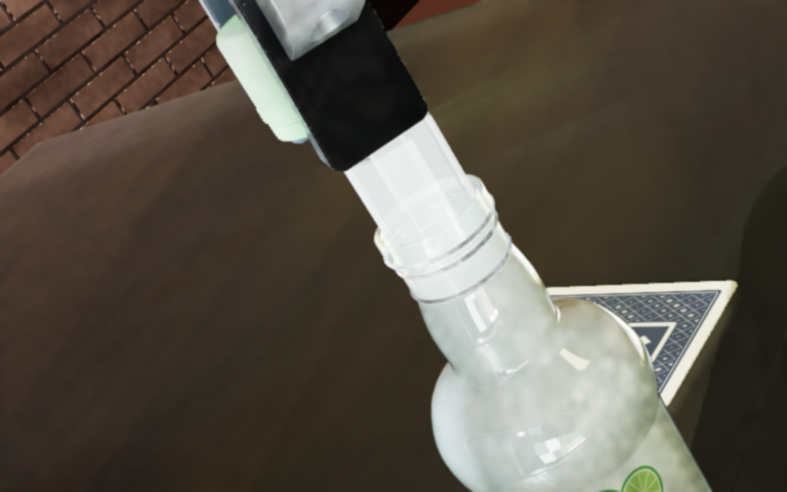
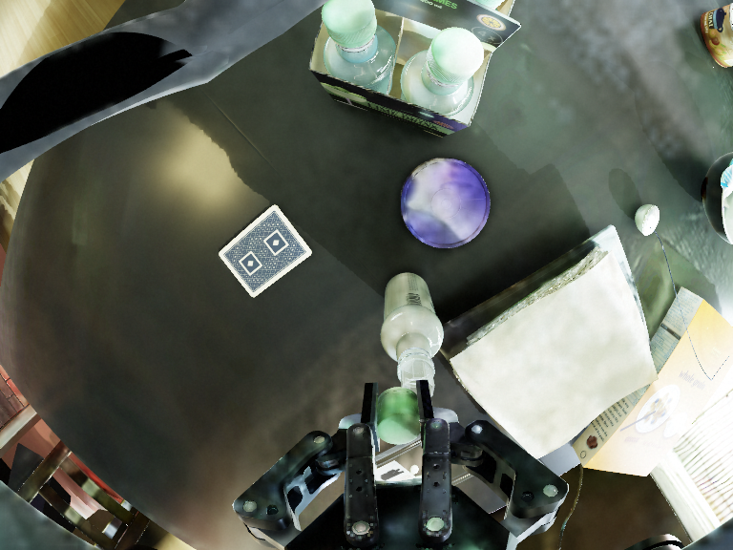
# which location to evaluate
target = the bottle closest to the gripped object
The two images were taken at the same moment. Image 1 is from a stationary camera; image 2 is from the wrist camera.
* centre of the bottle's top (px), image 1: (382, 137)
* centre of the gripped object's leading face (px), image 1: (331, 103)
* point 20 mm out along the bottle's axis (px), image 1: (328, 47)
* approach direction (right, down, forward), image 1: [0.49, 0.77, 0.40]
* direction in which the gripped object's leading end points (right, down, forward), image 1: [0.49, 0.77, 0.41]
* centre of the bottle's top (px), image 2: (417, 390)
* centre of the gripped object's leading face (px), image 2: (398, 403)
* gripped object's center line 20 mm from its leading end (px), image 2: (398, 426)
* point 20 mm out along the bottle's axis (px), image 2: (420, 412)
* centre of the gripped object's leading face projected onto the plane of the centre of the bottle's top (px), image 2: (397, 395)
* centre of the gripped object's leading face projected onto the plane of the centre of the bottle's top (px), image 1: (350, 134)
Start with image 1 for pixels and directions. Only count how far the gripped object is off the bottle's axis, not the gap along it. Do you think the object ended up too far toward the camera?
No
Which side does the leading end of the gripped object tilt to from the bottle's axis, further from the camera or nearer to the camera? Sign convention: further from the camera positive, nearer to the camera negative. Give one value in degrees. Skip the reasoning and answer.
+0.2
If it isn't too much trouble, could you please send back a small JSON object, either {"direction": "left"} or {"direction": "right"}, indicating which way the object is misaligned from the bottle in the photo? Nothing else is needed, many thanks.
{"direction": "left"}
